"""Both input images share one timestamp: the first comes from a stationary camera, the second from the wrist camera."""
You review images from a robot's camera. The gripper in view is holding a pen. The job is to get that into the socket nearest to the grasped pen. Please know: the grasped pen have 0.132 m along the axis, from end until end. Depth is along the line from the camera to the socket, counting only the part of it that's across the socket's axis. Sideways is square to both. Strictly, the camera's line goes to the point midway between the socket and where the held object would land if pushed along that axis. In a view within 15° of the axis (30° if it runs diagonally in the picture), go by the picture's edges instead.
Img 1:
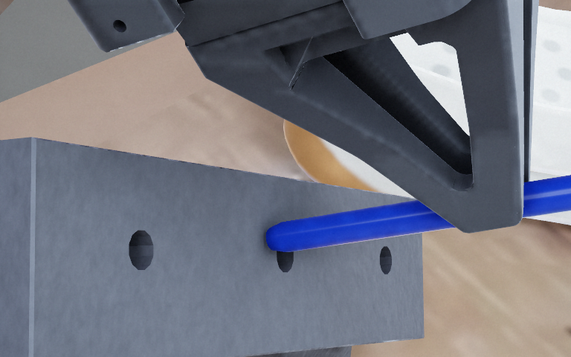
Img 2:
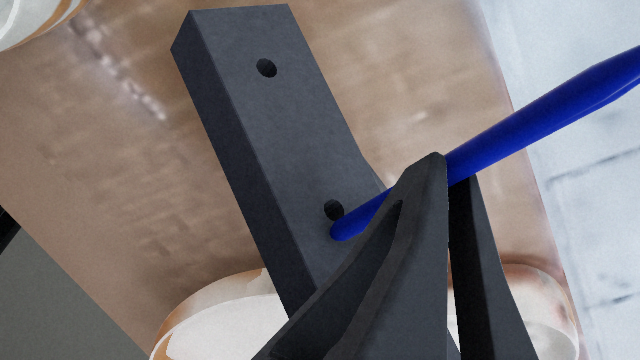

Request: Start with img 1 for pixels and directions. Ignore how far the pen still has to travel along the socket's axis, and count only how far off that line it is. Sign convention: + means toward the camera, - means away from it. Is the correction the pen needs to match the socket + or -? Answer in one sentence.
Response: The correction is -.
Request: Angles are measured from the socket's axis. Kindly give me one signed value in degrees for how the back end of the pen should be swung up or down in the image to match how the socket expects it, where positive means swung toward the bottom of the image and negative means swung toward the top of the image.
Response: +6°
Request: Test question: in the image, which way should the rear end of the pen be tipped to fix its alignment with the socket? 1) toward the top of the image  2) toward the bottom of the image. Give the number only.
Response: 2
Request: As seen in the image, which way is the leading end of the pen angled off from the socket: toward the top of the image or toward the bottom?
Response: bottom
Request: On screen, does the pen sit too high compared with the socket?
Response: Yes
